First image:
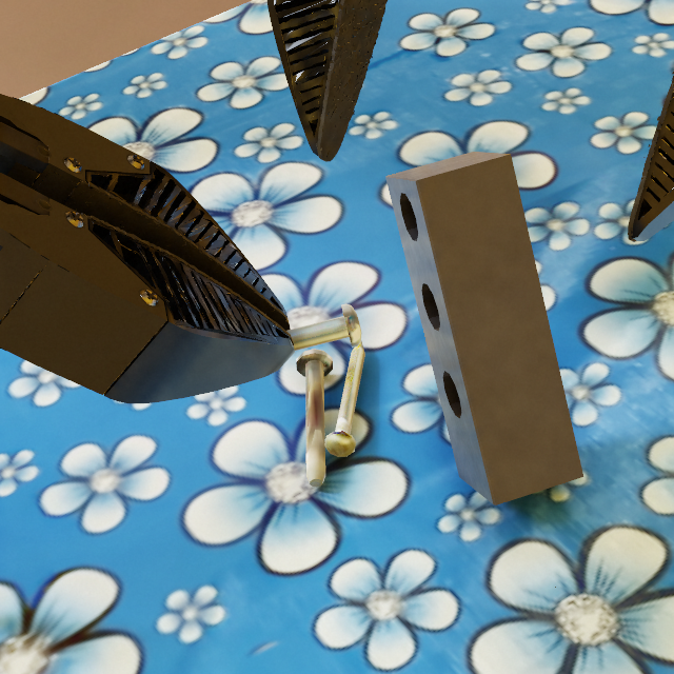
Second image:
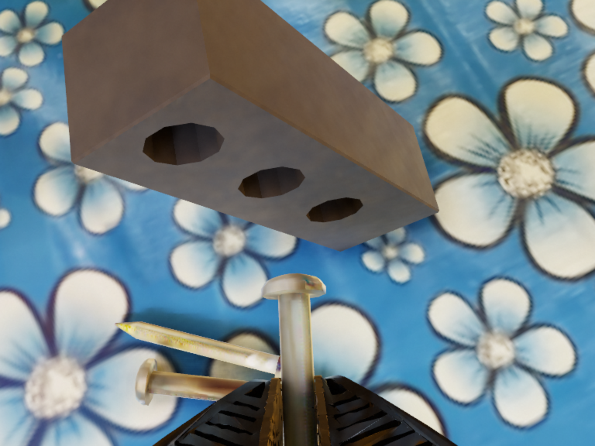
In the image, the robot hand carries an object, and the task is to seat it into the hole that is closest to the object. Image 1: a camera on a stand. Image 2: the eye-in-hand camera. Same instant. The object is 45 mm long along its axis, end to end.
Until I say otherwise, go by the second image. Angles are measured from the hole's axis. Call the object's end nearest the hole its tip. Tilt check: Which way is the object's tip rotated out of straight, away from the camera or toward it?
The tip is rotated 5° toward the camera.
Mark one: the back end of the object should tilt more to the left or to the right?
right
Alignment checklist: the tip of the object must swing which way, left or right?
left
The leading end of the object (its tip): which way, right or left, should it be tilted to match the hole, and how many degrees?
Left, 9°
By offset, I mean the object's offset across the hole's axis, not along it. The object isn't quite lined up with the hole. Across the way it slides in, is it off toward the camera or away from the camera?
toward
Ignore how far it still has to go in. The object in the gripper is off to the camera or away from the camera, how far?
To the camera, 2.0 mm.
